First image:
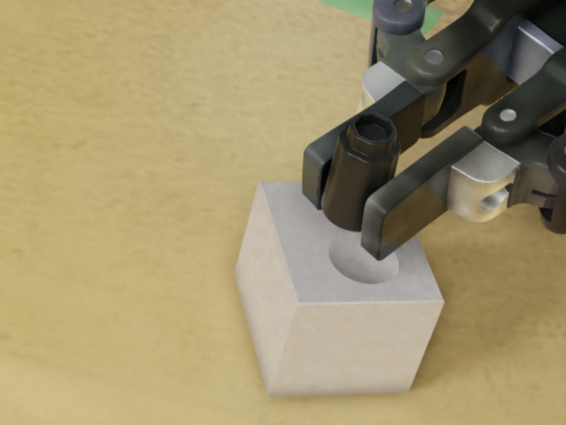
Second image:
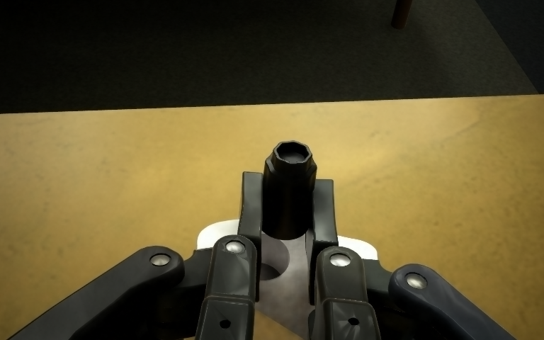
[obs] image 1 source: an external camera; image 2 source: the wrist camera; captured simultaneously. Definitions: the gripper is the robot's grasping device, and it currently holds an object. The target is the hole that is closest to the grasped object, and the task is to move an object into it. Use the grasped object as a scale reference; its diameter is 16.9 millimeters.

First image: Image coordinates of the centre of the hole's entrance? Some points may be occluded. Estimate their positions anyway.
(363,258)

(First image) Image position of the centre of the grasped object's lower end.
(353,208)

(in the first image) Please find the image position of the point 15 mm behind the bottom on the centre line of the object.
(363,167)

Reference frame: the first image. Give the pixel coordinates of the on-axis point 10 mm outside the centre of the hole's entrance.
(372,231)

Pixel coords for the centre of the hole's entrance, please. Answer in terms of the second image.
(261,256)

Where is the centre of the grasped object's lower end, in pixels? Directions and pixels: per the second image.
(283,221)

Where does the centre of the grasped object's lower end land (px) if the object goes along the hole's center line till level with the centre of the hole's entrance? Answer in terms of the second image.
(278,249)

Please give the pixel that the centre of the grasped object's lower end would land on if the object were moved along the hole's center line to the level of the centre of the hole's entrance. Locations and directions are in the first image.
(339,249)

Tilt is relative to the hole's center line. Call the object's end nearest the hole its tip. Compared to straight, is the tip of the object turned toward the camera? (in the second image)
Yes

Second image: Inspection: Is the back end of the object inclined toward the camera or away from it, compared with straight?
The back end is inclined 6° away from the camera.

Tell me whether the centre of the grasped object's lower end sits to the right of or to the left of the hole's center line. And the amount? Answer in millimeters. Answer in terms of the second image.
right, 5.4 mm

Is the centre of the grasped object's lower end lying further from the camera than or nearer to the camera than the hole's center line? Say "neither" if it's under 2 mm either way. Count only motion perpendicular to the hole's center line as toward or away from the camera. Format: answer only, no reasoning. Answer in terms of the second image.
further

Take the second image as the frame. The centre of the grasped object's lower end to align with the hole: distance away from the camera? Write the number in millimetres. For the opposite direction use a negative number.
-4.0

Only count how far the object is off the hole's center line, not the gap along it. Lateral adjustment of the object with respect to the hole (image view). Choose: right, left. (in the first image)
Right

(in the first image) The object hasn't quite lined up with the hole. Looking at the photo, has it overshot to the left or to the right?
It has overshot to the left.
